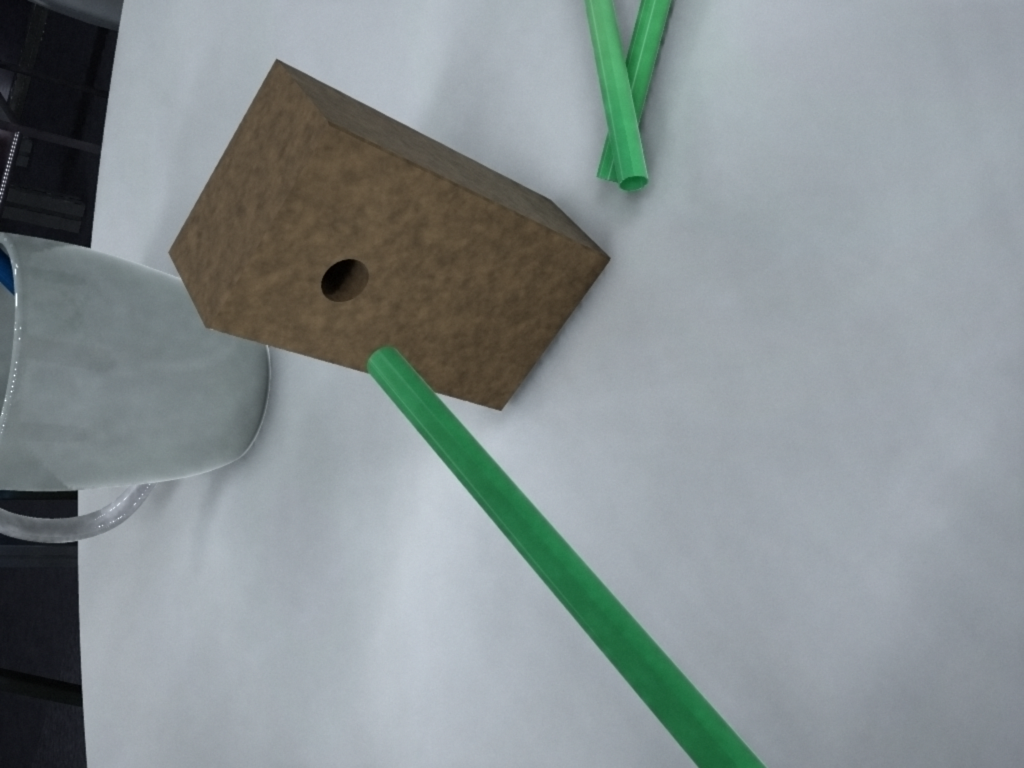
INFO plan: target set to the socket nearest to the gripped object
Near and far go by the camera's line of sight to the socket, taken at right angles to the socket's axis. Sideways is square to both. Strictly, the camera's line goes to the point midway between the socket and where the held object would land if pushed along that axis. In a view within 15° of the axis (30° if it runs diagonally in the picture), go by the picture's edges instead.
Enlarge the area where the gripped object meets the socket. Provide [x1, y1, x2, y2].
[250, 170, 580, 500]
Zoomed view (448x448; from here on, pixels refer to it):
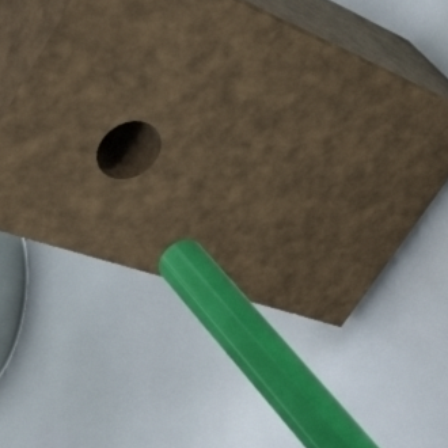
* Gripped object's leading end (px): (180, 260)
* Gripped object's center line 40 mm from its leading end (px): (326, 429)
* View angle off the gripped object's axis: 46°
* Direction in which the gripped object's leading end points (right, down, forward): [-0.55, -0.56, 0.62]
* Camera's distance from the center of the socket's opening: 23.4 cm
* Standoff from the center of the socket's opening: 32.0 mm
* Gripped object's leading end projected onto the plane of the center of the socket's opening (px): (103, 145)

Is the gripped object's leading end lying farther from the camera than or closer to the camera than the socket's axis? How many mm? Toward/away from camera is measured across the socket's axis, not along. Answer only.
Closer, 3.9 mm

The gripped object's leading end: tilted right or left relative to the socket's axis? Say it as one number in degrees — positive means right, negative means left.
-5
